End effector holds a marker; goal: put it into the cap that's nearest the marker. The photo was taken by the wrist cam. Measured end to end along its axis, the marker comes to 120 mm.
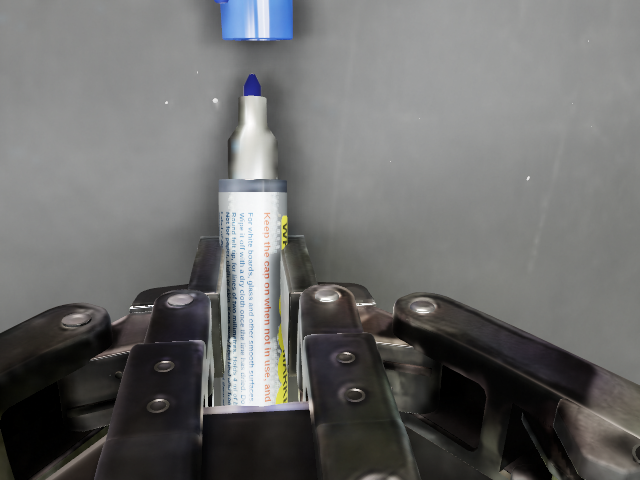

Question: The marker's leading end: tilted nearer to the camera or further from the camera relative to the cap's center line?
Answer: Further
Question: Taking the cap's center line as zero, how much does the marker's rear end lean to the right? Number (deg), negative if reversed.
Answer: -2
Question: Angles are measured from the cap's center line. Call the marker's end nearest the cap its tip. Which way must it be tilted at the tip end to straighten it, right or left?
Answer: left
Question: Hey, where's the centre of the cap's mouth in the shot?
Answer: (257, 39)
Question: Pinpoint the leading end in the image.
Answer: (252, 73)
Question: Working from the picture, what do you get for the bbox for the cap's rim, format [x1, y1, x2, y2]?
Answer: [231, 39, 283, 40]
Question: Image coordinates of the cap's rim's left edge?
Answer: (231, 39)
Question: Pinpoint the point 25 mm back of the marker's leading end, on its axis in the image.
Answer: (252, 170)
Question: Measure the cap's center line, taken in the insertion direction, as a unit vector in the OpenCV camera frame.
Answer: [-0.01, -0.95, -0.31]
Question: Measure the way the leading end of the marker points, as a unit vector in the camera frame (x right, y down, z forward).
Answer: [0.00, -1.00, -0.07]
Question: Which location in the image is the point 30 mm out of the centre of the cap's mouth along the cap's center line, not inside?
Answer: (262, 158)
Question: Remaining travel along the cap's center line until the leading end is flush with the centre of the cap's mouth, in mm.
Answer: 8.2 mm
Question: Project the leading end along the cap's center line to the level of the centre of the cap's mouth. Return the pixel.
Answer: (250, 40)
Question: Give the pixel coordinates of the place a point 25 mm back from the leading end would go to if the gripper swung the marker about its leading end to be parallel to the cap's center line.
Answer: (256, 169)
